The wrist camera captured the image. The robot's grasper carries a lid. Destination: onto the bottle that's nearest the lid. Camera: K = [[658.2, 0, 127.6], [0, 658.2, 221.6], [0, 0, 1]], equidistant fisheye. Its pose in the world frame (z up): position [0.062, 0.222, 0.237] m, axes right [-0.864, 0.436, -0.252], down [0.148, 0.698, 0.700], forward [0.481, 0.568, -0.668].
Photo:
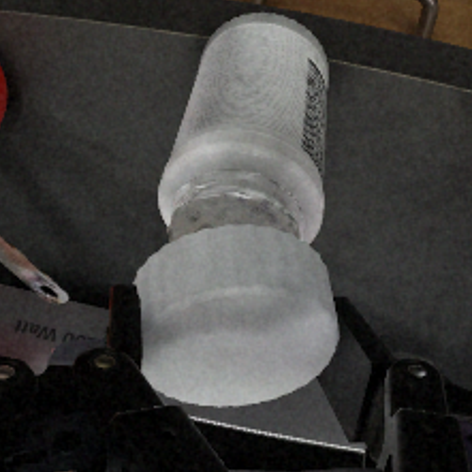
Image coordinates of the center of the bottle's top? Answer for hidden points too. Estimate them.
(232, 243)
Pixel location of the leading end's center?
(230, 294)
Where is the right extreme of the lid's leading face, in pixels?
(325, 295)
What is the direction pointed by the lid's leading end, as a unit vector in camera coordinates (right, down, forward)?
[0.01, -0.70, 0.72]
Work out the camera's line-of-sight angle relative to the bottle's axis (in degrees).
47
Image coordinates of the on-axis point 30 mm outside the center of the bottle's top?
(216, 323)
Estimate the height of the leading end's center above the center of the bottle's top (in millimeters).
29
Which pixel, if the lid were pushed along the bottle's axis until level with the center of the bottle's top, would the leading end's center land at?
(245, 217)
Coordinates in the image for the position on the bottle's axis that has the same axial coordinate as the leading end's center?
(216, 319)
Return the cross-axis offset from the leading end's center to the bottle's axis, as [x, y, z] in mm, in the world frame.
[7.3, 9.5, 0.0]
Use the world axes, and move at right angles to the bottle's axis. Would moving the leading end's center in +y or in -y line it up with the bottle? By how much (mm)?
10 mm +y
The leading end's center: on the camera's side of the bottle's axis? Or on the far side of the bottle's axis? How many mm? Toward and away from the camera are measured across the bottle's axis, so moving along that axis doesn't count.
12 mm to the camera's side
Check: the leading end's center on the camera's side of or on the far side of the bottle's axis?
Camera's side
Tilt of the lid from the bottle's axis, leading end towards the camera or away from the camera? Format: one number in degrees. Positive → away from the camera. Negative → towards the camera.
2
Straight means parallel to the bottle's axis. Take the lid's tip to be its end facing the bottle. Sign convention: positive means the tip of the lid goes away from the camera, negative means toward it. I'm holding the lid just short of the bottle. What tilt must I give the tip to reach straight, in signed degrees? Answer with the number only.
-2
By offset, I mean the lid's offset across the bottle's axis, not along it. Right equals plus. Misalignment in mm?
2 mm
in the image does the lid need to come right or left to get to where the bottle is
left
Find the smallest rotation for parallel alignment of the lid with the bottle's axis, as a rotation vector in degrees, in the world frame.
[5, 14, 0]
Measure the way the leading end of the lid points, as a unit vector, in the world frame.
[0.23, -0.08, -0.97]
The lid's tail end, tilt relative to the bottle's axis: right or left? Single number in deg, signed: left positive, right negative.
-14
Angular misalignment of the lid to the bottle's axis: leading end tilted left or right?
Left
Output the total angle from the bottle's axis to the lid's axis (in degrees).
14
